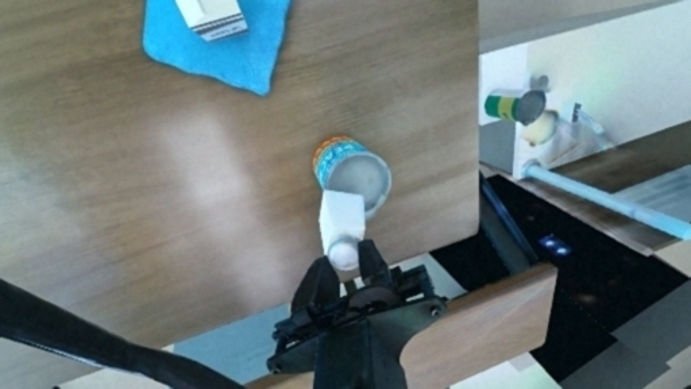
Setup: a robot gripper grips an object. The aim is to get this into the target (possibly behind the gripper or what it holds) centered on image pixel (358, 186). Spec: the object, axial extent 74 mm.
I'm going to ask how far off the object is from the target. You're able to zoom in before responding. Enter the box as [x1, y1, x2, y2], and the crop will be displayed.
[250, 120, 430, 300]
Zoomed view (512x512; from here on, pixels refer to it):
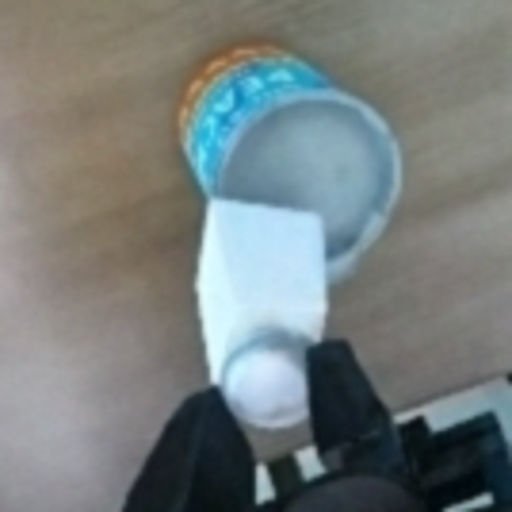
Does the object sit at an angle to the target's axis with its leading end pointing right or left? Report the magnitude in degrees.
right, 9.4°
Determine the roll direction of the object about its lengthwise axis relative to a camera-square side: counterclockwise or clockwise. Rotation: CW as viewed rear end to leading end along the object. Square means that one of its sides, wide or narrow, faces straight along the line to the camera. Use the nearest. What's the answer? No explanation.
clockwise
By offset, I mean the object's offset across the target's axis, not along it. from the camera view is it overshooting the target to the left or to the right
to the left
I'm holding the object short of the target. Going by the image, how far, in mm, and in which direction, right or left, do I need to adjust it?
19.7 mm, right
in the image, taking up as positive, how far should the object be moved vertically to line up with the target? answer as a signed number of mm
+17.9 mm
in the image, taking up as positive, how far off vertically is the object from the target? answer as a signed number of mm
-17.9 mm
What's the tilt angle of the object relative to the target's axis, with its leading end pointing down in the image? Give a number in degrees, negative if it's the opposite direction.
-2.0
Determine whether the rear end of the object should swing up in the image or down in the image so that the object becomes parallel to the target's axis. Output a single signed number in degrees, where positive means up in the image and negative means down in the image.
2.0
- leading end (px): (256, 249)
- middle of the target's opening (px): (309, 187)
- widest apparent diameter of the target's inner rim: 181 px
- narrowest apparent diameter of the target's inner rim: 158 px
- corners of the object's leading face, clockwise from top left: (209, 196), (321, 213), (299, 297), (192, 283)
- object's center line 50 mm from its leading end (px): (270, 336)
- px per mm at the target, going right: 2.9
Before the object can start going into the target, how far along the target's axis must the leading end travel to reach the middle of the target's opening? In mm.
Unclear at this size: about 0 to 21 mm. A closer look would settle it.
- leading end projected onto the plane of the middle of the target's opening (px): (252, 242)
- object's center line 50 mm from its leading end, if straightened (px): (299, 328)
